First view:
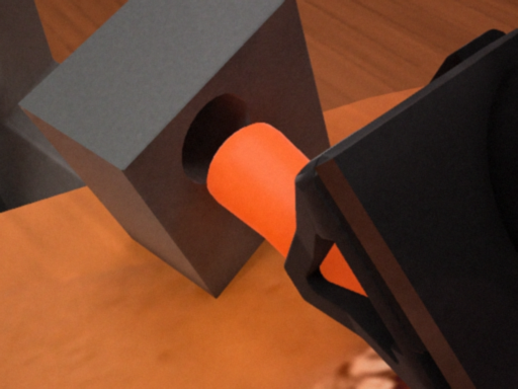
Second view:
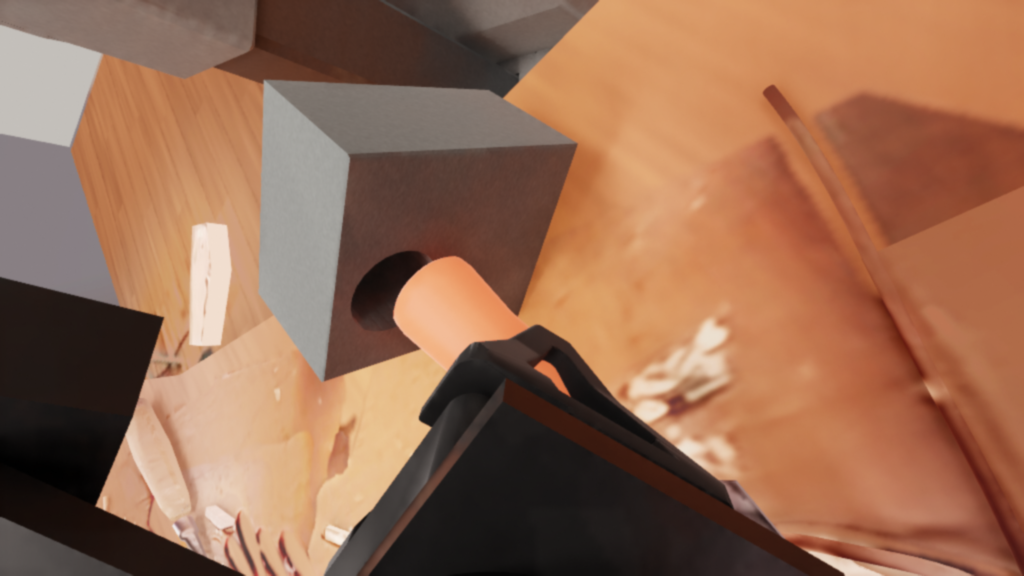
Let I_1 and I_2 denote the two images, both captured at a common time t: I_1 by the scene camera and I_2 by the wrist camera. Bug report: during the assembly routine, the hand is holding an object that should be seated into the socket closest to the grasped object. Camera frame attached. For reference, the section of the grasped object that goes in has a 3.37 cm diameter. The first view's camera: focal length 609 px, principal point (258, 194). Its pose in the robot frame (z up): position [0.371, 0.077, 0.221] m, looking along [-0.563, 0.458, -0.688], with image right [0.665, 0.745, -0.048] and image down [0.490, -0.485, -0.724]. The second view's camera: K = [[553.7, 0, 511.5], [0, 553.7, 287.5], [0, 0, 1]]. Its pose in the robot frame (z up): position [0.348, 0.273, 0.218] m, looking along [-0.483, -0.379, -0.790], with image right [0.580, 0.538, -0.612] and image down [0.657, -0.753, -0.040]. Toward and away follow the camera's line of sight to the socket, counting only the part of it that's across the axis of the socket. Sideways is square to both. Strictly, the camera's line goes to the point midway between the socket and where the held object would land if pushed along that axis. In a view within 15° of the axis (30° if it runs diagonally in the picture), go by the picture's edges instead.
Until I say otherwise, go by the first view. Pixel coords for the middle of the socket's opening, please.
(217, 139)
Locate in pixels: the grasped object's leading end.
(237, 156)
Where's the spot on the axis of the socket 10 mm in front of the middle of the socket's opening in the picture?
(238, 150)
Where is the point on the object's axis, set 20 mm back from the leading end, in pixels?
(275, 189)
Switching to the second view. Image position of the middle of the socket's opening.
(395, 292)
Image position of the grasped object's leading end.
(426, 288)
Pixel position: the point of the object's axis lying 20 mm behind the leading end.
(462, 324)
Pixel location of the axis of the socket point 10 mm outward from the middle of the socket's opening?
(410, 308)
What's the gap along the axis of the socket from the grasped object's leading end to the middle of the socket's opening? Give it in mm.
4.1 mm
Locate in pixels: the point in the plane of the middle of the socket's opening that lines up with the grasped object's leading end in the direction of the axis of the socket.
(420, 282)
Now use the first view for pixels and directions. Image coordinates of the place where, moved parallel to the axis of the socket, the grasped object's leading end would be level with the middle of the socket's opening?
(229, 152)
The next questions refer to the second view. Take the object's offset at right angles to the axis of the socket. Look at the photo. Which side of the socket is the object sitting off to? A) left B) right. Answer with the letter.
B
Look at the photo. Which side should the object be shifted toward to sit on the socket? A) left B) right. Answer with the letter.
A
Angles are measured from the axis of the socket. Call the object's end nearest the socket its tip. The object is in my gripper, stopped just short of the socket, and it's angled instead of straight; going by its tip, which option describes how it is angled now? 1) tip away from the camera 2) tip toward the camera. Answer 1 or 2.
2
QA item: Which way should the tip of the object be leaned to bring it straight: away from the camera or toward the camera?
The tip should be leaned 12° away from the camera.
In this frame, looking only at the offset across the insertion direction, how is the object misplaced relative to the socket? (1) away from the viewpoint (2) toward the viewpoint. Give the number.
1
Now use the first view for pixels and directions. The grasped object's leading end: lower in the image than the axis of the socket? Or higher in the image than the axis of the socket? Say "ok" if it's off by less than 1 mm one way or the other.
Lower
